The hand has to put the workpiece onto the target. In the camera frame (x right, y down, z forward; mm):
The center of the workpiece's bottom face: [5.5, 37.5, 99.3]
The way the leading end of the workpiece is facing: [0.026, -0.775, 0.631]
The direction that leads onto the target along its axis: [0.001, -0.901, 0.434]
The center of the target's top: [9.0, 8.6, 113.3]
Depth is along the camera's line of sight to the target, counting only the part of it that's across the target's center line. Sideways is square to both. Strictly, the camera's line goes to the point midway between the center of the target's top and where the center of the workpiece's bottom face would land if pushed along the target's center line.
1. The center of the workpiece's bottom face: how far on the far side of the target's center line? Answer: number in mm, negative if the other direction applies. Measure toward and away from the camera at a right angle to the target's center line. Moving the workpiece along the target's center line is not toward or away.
0

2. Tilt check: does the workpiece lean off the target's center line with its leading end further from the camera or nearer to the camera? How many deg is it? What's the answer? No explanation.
further, 13.5 degrees

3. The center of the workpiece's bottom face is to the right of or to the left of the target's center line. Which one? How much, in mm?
left, 3 mm

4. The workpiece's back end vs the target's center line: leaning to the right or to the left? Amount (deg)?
left, 0.5 degrees
